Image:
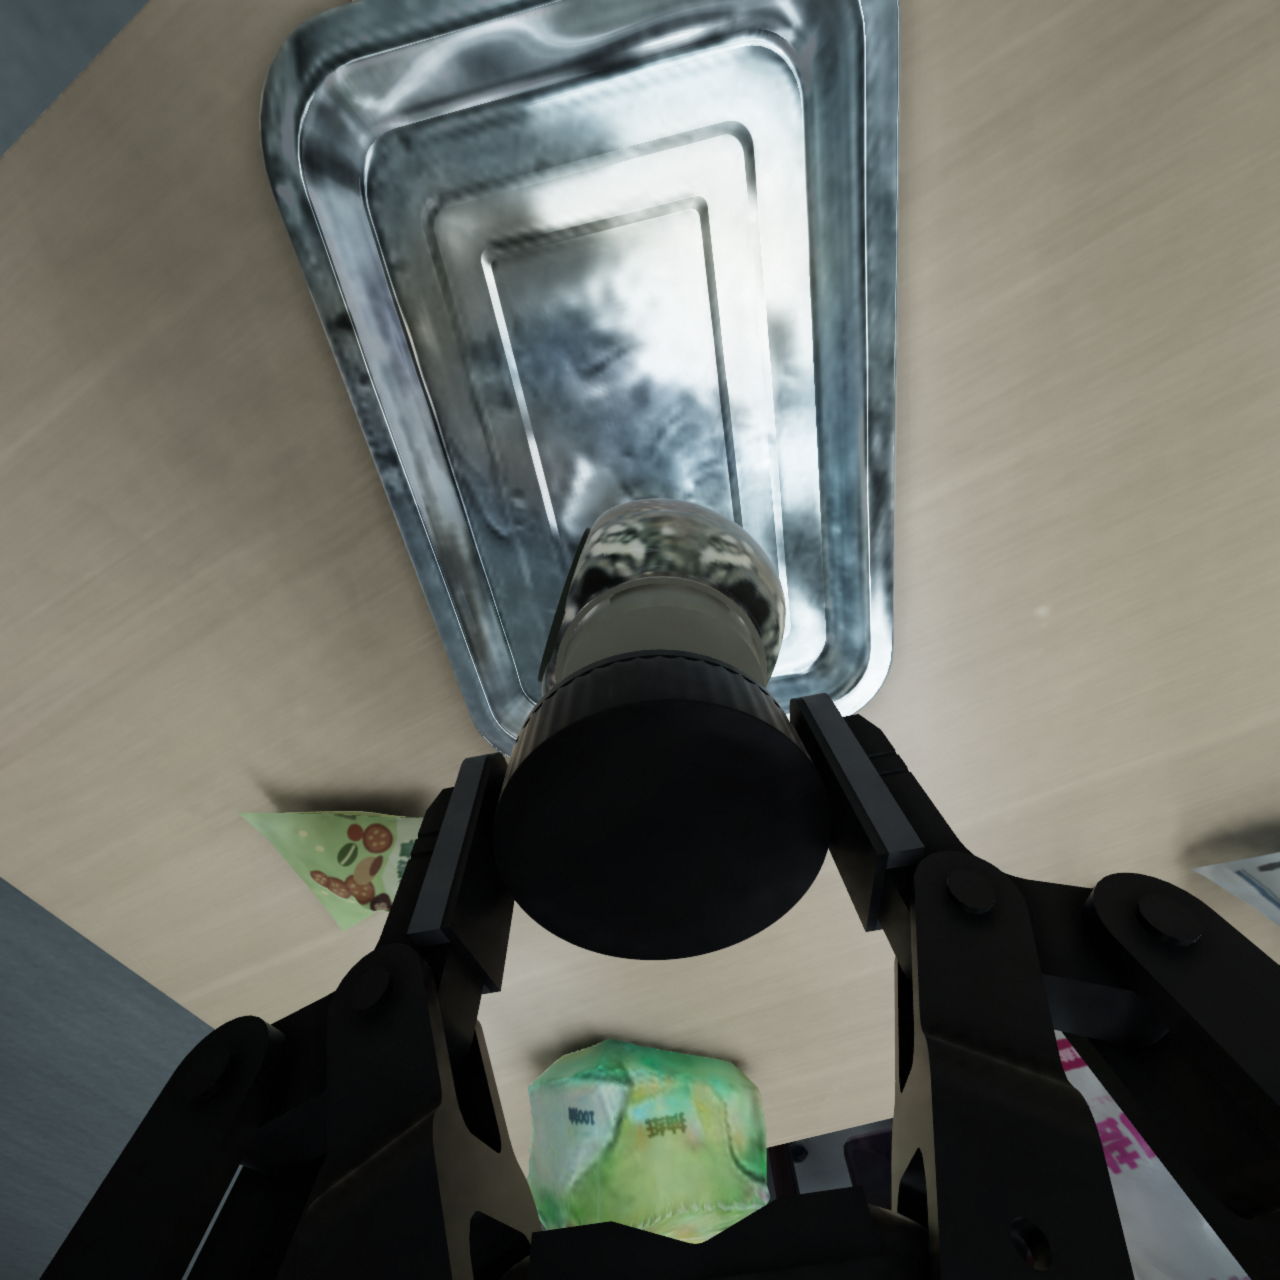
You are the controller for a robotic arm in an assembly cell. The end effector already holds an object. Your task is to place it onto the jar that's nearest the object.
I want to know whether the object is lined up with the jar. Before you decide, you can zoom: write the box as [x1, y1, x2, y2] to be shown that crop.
[390, 530, 830, 970]
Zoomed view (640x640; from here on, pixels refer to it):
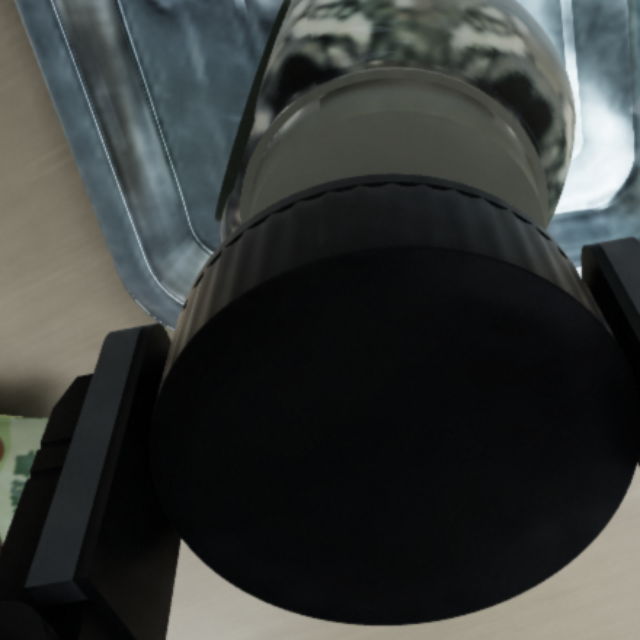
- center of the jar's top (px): [396, 252]
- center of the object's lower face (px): [386, 362]
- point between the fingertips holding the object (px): [379, 333]
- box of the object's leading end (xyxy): [176, 173, 592, 513]
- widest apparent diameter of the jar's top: 297 px
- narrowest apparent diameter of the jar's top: 259 px
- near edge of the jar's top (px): [392, 109]
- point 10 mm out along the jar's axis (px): [397, 281]
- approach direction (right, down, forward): [0.02, -0.39, 0.92]
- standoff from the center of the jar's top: 26.1 mm
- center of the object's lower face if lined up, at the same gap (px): [400, 340]
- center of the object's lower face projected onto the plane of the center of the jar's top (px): [385, 271]
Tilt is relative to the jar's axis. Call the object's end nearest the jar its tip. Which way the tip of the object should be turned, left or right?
It should be turned to the right.
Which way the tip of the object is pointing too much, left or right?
It points too much to the left.
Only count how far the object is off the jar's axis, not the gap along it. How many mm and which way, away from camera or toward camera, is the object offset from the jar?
4.1 mm away from the camera.
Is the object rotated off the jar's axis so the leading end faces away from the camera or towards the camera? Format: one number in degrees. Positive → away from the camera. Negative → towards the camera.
0
